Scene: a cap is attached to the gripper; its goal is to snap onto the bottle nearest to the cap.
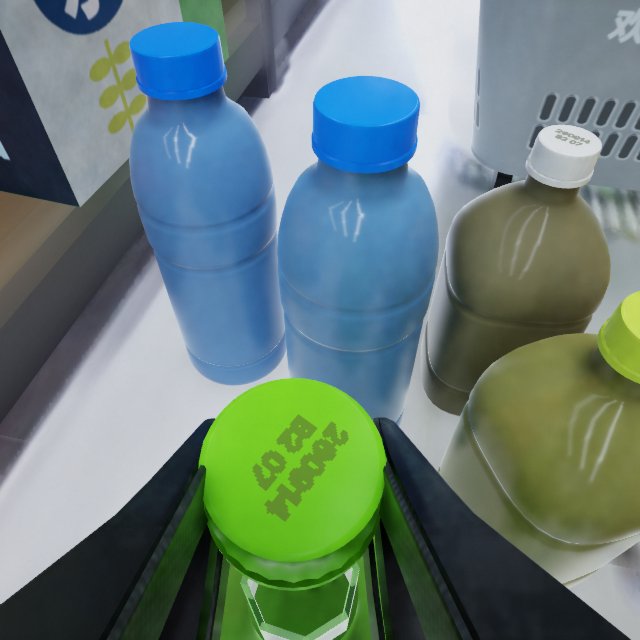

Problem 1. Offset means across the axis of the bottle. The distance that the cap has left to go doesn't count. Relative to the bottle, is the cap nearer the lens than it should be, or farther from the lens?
Farther
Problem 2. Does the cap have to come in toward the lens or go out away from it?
in
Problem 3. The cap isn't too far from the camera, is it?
Yes, it is.
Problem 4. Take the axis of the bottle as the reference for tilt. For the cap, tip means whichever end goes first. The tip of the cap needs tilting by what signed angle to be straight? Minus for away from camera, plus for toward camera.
+5°
